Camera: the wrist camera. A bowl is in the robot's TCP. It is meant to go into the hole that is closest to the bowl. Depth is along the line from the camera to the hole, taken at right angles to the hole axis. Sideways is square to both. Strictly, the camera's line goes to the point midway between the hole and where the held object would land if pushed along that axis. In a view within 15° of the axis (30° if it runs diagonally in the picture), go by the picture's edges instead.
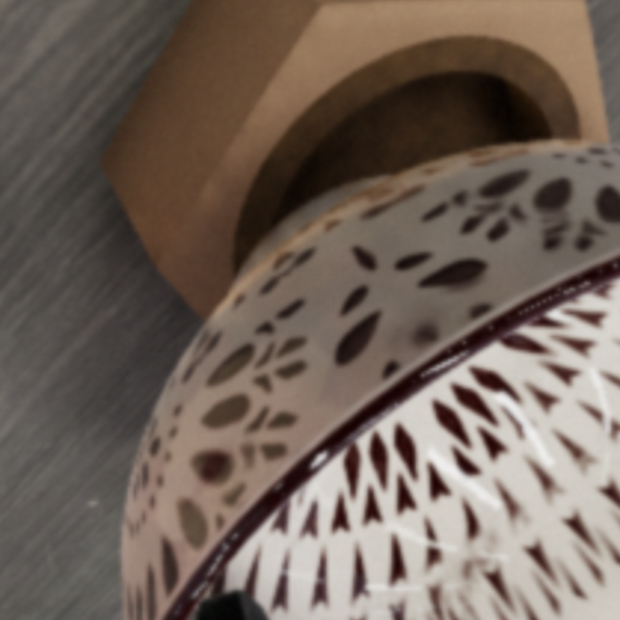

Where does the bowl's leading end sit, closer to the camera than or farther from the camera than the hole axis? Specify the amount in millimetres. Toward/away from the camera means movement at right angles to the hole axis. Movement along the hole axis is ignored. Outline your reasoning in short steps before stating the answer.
Leading end at (351, 290), hole at (420, 214)
Gap along the axis ≈ 1.6 mm
Pushed straight in, it lands at (347, 284)
Its miss has a component of 10.1 px farther from the camera
Scale that way ≈ 3.81 px/mm
Offset = 10.1 / 3.81 = 2.7 mm
So: 2.7 mm farther
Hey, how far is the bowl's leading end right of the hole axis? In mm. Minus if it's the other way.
-17.2
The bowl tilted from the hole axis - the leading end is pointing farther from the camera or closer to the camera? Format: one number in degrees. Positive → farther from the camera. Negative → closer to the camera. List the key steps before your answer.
If it were straight, the bowl would be seen about 51° from end-on
It's seen about 49° from end-on
Its rear end leans 51 - 49 = 2° closer to the camera, so its leading end points farther from the camera
So: 2
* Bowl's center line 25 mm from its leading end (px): (424, 391)
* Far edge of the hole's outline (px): (472, 291)
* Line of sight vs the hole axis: 50 degrees
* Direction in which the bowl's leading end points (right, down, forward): [-0.40, -0.76, 0.52]
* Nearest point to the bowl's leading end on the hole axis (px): (425, 220)
